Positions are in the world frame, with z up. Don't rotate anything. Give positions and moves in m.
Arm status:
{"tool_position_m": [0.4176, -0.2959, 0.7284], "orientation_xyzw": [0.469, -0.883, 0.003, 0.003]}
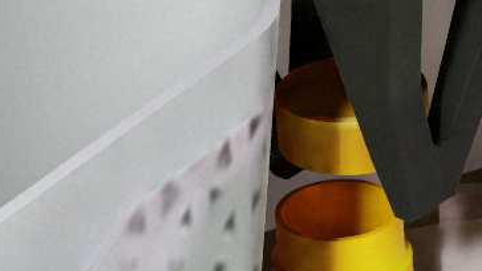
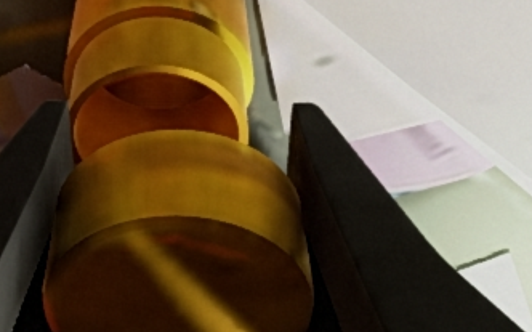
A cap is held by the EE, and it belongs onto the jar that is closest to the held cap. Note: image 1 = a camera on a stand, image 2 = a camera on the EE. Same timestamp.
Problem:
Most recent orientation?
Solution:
[0.469, -0.883, 0.003, 0.003]
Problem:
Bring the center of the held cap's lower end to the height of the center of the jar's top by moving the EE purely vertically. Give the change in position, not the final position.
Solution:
[0.0000, 0.0000, -0.0152]
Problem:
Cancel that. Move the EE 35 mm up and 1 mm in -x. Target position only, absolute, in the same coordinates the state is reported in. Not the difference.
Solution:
[0.4166, -0.2959, 0.7634]
